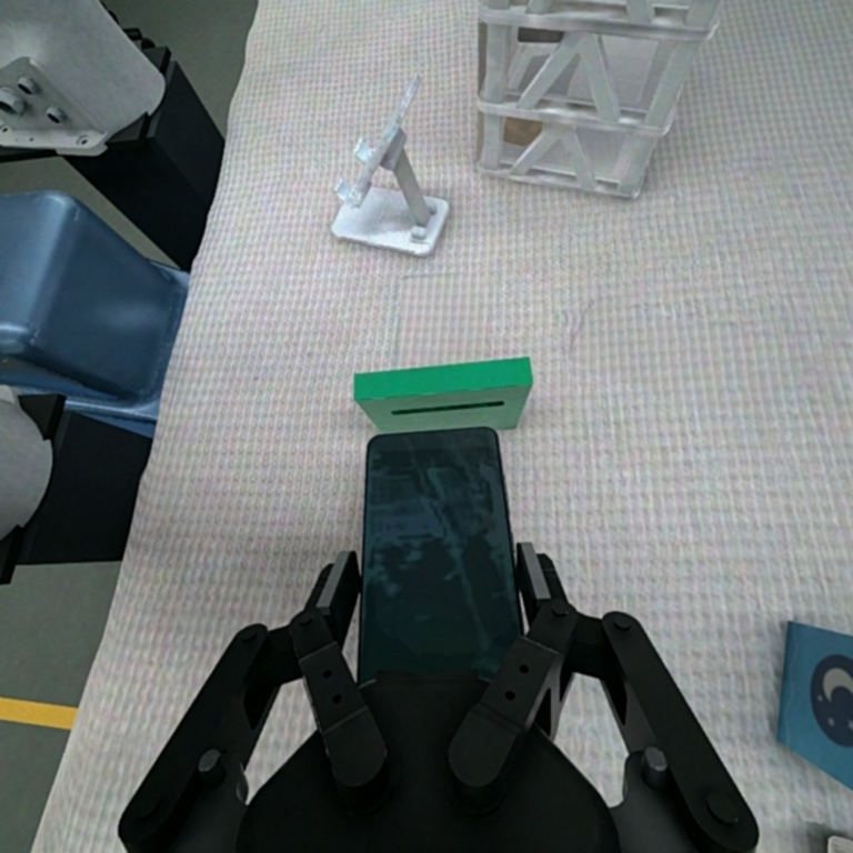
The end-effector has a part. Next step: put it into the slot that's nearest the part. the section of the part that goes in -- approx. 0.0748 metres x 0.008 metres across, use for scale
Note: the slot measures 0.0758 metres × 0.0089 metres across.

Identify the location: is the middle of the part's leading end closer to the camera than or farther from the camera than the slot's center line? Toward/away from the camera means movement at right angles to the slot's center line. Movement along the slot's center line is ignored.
closer
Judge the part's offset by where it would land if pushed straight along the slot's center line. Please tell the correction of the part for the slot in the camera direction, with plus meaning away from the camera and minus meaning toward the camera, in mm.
+31.5 mm
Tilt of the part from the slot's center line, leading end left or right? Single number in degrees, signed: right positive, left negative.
1
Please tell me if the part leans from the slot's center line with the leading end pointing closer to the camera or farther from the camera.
farther
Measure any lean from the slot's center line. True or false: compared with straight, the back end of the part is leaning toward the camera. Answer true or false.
true
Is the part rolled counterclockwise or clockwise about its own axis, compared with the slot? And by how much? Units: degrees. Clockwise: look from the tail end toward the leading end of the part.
clockwise, 1°
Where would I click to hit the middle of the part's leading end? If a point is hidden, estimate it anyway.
(431, 431)
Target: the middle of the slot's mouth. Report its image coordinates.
(446, 408)
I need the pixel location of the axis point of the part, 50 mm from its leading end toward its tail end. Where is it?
(435, 518)
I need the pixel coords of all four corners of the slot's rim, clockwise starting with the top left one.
(389, 411), (504, 400), (503, 405), (392, 415)
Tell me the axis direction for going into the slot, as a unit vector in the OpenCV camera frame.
[-0.05, -0.95, 0.30]
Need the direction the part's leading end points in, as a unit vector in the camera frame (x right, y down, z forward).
[-0.03, -0.89, 0.46]
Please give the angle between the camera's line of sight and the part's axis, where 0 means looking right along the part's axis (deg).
63°
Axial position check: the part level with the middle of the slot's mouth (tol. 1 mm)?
no
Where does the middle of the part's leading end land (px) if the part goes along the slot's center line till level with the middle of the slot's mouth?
(429, 391)
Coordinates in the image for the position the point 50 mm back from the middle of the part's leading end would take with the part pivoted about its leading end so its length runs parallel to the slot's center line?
(436, 521)
